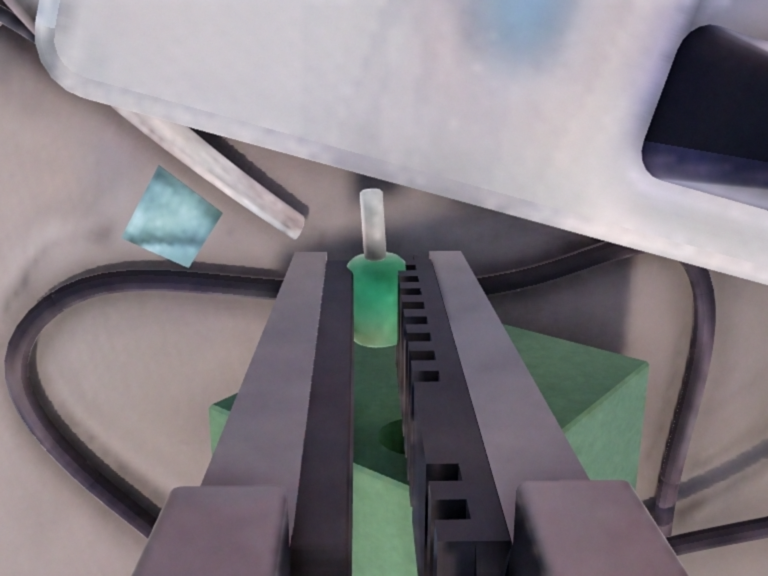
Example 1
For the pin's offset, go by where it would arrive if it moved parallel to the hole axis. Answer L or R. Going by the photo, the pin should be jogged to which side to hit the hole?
R
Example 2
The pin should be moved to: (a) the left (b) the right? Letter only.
b
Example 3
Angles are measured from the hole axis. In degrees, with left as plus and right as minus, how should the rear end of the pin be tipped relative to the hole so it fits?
-4°
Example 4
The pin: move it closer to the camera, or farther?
Closer
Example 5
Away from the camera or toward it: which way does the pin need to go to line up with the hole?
toward
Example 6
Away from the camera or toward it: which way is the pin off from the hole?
away
